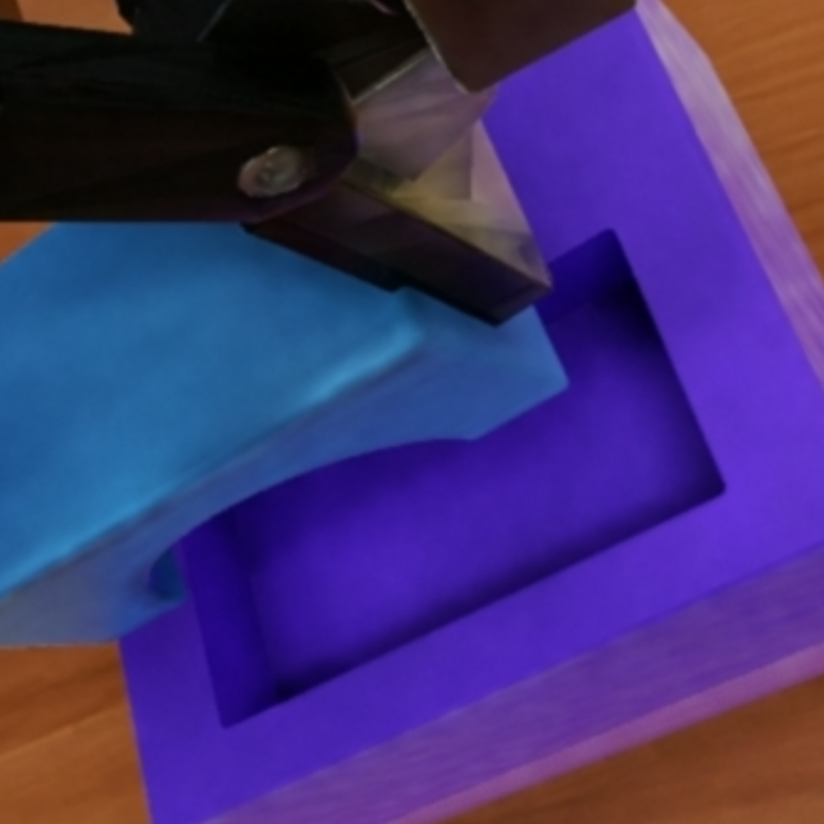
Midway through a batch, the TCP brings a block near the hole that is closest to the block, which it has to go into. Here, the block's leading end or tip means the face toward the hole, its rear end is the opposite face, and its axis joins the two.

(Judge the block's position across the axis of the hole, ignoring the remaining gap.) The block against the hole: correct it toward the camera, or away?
toward the camera
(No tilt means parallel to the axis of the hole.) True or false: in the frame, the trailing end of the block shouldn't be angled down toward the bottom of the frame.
True
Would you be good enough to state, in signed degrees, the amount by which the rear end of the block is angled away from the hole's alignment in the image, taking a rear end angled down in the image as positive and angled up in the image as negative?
+6°
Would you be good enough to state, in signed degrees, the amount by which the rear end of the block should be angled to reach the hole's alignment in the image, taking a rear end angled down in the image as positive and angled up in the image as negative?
-6°
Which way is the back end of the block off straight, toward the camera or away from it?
Toward the camera, by 6°.
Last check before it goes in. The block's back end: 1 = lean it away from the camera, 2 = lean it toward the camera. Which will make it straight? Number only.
1
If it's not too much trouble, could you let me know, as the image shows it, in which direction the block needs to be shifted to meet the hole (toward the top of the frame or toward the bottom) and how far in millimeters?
Toward the bottom of the frame, 3.2 mm
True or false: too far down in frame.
False
